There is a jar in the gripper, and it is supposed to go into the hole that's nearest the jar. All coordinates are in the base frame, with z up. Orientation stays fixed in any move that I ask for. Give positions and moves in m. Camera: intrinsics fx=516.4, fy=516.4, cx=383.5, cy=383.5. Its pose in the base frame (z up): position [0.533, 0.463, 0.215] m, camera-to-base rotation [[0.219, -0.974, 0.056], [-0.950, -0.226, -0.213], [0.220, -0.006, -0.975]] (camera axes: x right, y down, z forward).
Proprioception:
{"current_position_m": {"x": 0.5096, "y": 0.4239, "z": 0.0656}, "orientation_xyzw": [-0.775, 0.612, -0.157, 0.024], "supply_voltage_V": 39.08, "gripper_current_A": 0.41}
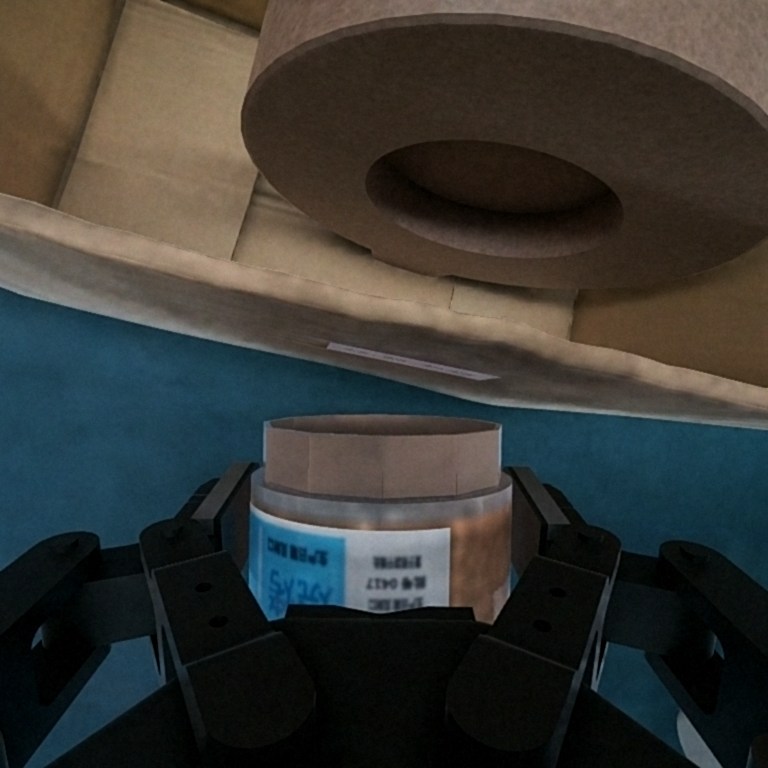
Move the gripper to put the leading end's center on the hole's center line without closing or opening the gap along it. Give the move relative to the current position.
{"x": 0.0000, "y": -0.0152, "z": 0.0035}
